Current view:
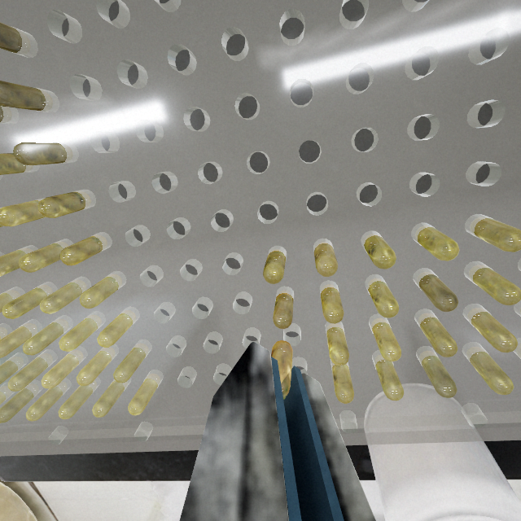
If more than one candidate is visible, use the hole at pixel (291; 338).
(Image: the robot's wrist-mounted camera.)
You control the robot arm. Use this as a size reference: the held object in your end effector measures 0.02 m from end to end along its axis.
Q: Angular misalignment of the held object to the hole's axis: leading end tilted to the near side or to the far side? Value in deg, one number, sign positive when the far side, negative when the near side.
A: -4
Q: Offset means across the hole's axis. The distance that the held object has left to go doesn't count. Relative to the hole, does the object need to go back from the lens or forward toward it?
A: Back from the lens, 10 mm.
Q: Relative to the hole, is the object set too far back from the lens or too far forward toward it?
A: Too far forward toward the lens, 10 mm.
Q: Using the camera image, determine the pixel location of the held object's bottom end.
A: (282, 344)
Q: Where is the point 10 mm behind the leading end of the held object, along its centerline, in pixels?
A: (280, 368)
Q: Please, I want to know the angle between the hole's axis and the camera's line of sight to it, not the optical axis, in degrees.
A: 35
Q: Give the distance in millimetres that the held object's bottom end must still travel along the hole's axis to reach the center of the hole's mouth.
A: 17 mm
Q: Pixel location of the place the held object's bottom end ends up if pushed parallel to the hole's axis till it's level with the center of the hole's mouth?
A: (285, 314)
